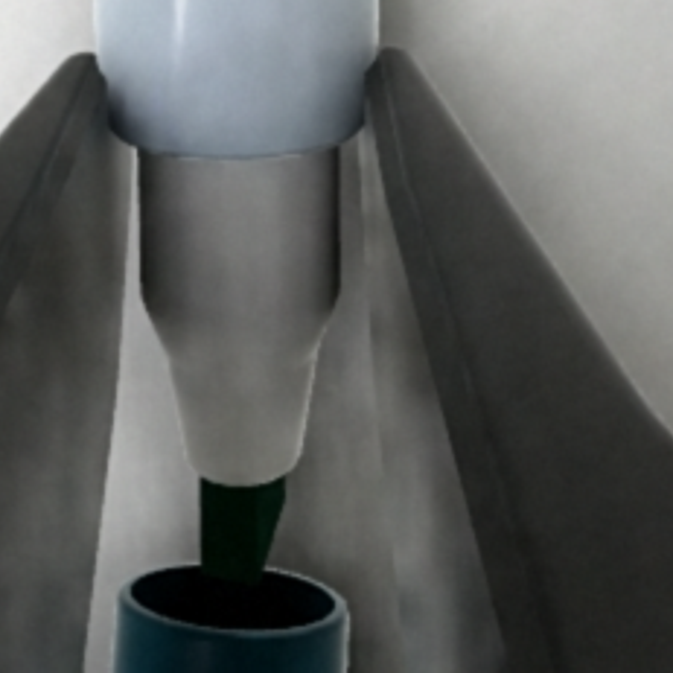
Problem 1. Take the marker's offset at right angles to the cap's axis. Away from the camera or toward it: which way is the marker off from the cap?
toward
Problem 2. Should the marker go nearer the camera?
No
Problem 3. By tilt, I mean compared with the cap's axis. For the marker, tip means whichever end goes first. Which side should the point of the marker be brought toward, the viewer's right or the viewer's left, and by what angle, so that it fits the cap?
The viewer's left, 4°
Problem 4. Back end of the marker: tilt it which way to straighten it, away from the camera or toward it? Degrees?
Away from the camera, 16°
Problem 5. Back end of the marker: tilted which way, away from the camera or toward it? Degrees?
Toward the camera, 16°
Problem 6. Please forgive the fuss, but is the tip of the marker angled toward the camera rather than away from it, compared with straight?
No
